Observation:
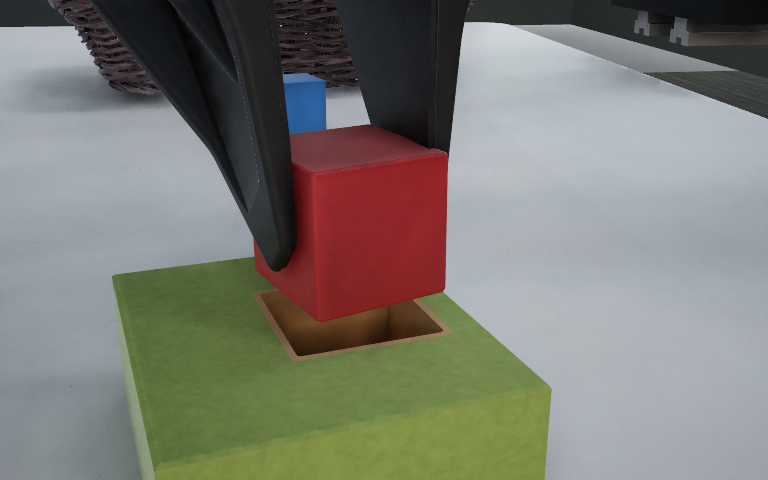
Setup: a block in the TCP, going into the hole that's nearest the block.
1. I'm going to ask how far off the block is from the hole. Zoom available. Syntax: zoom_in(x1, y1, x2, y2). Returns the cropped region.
zoom_in(180, 120, 490, 430)
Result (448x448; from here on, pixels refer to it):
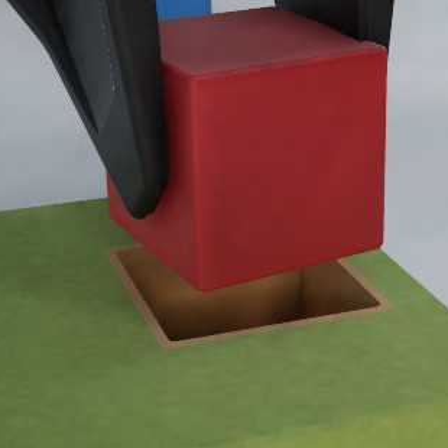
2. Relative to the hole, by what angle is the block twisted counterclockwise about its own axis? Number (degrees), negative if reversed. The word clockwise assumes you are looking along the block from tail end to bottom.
9.6
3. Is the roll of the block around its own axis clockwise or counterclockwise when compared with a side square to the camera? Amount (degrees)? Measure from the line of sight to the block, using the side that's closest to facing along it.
counterclockwise, 28.0°
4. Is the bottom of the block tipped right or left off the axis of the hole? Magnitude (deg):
right, 0.4°
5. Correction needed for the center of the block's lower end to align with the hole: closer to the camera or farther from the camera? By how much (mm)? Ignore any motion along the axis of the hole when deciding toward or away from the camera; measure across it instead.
closer, 0.6 mm
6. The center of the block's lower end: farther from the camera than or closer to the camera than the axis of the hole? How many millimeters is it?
farther, 0.6 mm
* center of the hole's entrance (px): [241, 277]
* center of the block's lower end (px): [242, 234]
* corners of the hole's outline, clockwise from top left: [114, 251], [299, 224], [383, 305], [170, 342]
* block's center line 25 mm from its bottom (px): [239, 62]
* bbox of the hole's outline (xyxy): [114, 224, 383, 342]
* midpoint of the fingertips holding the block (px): [265, 180]
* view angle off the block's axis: 67.0°
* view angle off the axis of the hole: 65.3°
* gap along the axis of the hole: 6.4 mm
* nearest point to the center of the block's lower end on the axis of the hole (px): [241, 235]
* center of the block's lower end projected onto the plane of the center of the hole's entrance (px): [242, 275]
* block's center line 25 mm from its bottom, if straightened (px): [240, 62]
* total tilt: 0.4°
